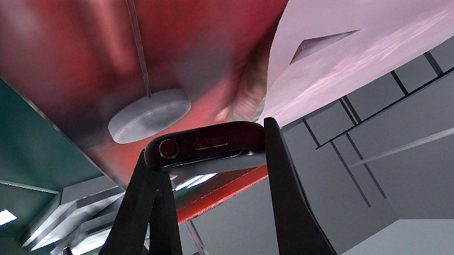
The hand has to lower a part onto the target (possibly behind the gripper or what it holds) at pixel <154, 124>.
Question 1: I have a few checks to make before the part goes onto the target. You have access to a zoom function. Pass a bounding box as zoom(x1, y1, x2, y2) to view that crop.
zoom(60, 0, 310, 250)
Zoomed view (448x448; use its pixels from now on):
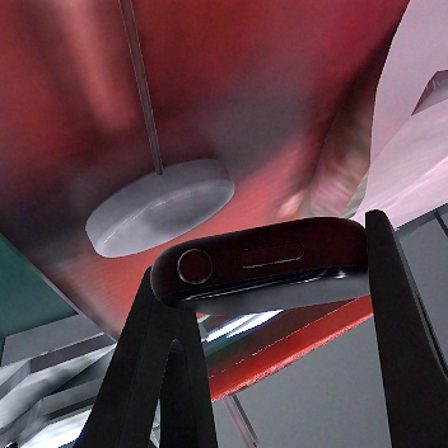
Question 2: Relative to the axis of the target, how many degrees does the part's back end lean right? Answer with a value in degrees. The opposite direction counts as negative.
-21
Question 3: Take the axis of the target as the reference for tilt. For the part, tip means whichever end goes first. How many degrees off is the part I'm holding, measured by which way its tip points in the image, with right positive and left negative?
21°
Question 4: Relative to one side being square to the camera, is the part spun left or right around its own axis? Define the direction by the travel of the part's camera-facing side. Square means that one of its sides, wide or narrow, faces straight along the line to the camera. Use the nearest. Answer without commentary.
Left
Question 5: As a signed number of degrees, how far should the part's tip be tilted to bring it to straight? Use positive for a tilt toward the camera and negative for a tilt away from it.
+3°
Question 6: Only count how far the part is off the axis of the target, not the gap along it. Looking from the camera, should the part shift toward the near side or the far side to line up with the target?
Near side
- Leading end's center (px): (273, 242)
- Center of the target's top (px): (169, 222)
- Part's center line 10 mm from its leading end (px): (278, 291)
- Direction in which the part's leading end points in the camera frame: [-0.12, -0.97, 0.23]
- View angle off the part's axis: 77 deg
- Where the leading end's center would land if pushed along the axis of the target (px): (245, 191)
